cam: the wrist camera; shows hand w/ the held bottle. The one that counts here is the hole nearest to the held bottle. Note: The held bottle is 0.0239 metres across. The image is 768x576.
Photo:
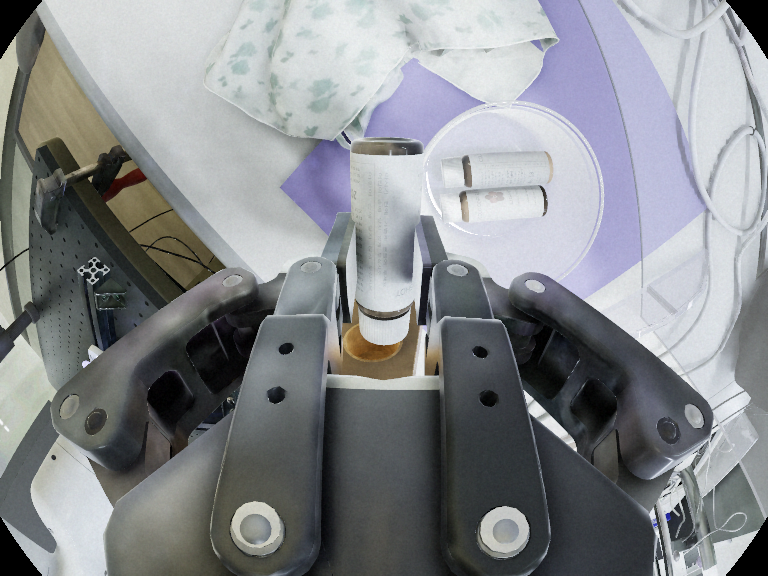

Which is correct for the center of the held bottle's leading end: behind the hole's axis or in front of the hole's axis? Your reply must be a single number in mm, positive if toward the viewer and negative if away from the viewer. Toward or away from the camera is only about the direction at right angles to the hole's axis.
+2

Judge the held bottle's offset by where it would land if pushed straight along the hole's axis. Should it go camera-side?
No.

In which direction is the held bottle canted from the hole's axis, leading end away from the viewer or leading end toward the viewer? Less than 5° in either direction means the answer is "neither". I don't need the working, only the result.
neither

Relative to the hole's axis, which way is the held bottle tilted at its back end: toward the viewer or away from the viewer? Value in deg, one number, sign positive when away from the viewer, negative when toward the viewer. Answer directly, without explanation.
+2

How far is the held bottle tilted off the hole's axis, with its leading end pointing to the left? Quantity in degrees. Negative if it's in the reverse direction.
+1

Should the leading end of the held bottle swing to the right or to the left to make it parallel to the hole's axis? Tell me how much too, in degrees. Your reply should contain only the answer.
Right, 1°

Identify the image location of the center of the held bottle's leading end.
(384, 329)

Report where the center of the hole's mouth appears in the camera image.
(372, 340)

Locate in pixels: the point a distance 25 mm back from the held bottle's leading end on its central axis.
(384, 280)

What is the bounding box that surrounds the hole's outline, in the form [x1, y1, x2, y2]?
[345, 322, 400, 360]

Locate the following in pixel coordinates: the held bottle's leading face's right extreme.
(408, 329)

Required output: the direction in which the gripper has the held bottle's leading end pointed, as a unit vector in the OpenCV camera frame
[-0.01, 0.84, 0.54]

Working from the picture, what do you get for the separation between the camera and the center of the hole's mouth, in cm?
14.0 cm

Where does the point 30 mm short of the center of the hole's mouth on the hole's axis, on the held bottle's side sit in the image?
(370, 284)

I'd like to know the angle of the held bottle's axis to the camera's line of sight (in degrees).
50°

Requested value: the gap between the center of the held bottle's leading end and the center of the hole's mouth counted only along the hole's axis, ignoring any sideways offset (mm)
8 mm

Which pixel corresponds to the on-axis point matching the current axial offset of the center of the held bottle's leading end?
(372, 327)

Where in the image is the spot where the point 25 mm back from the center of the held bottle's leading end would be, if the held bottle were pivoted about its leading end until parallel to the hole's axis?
(383, 281)

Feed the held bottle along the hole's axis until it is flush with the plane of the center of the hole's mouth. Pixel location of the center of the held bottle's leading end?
(384, 342)

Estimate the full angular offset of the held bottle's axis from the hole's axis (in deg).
2°
